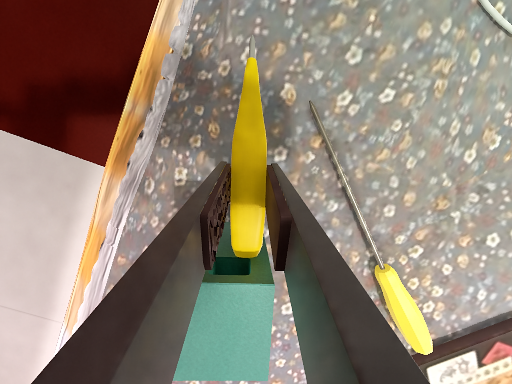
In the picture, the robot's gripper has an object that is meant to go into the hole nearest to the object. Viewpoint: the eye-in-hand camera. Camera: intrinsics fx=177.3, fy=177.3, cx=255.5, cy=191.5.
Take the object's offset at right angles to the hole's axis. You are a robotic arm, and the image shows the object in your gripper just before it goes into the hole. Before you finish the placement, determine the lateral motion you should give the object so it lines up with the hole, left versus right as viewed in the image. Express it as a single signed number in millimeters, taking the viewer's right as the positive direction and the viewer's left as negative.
-8.1 mm

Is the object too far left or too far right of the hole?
right

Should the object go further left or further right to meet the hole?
left

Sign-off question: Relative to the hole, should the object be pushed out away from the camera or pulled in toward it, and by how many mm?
In toward the camera, 8.5 mm

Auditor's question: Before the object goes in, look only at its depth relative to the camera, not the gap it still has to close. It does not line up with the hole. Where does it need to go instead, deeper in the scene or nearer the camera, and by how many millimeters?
Nearer the camera, 8.5 mm

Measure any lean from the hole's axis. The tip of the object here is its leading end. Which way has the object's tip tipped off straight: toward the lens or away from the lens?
Toward the lens, by 2°.

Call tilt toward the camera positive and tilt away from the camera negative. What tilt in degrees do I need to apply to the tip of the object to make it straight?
-2°
